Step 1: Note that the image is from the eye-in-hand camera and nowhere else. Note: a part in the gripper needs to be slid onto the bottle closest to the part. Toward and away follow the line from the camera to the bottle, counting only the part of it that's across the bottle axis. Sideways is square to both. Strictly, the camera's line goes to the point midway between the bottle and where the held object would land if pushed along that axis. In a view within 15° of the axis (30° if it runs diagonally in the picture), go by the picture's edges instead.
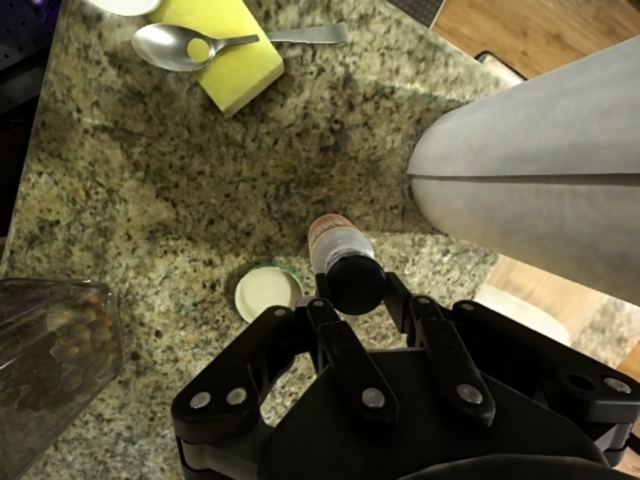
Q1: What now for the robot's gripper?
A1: Swing the part's tail end 4 degrees away from the camera, pivoting on its leading end. Move the part 5.4 mm toward the camera. Then guide it straight on.
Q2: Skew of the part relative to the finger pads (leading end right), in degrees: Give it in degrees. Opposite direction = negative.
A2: 0
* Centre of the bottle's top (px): (348, 270)
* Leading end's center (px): (352, 279)
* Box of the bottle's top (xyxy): [325, 248, 370, 291]
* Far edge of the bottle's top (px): (357, 288)
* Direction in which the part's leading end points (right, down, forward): [-0.03, -0.18, 0.98]
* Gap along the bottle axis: 5.5 mm
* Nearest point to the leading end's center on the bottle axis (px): (349, 272)
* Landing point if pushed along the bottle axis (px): (351, 276)
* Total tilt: 4 degrees
